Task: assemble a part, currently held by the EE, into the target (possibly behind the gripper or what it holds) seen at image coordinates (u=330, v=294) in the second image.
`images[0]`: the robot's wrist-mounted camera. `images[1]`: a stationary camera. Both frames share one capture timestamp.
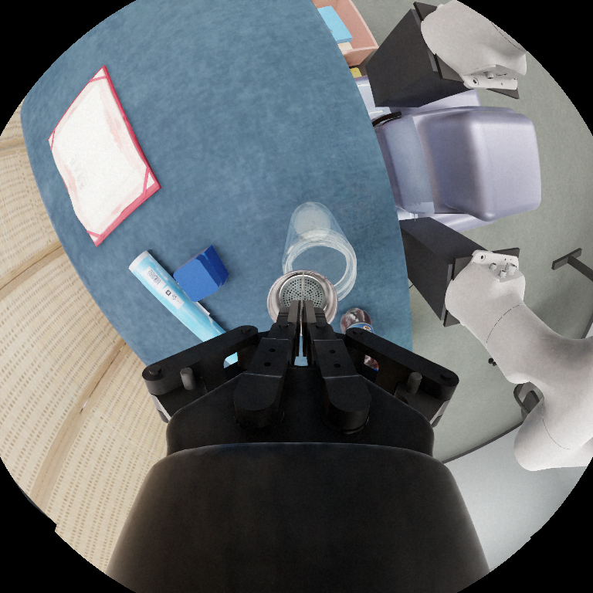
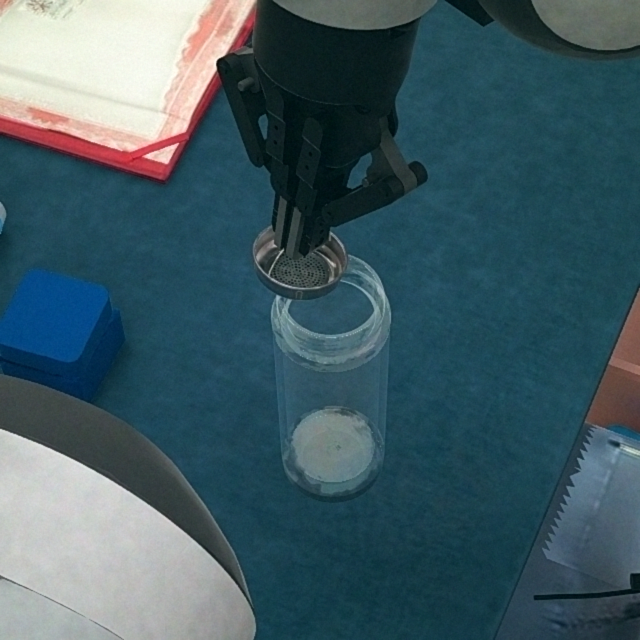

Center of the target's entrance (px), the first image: (321, 276)
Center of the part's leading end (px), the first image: (302, 297)
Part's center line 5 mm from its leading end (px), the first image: (302, 299)
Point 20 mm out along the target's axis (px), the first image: (323, 288)
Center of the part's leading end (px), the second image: (297, 273)
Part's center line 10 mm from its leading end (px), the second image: (299, 260)
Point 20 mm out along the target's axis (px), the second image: (330, 273)
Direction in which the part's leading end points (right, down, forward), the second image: [-0.13, 0.66, 0.74]
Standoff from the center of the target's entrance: 15.7 mm
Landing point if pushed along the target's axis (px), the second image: (297, 289)
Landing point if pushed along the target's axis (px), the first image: (302, 287)

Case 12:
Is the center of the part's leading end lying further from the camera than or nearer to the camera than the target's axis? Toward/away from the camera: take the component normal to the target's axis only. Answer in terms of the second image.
Further

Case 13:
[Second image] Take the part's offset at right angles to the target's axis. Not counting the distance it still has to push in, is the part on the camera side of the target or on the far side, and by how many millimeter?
On the far side, 3.8 mm.

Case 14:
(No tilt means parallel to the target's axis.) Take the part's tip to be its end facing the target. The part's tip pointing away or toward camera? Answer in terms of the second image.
toward

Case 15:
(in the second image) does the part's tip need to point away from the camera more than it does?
yes

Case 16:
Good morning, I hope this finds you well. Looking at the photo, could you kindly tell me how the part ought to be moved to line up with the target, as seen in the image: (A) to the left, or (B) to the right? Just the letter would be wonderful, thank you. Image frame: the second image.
B

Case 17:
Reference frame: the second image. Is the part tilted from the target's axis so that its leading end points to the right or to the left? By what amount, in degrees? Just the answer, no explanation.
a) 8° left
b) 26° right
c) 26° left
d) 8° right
a

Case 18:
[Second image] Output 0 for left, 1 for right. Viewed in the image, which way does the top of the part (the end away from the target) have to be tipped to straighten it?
0
